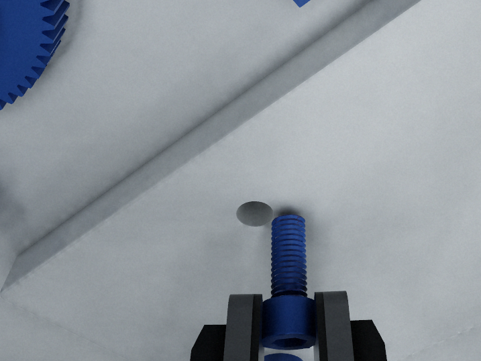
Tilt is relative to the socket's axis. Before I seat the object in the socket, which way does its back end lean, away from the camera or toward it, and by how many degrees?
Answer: Away from the camera, by 16 degrees.

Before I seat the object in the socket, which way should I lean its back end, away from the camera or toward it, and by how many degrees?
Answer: Toward the camera, by 16 degrees.

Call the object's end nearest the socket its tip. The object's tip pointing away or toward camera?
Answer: toward

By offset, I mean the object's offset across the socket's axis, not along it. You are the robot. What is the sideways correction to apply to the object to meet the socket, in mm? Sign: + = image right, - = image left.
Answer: -8.2 mm
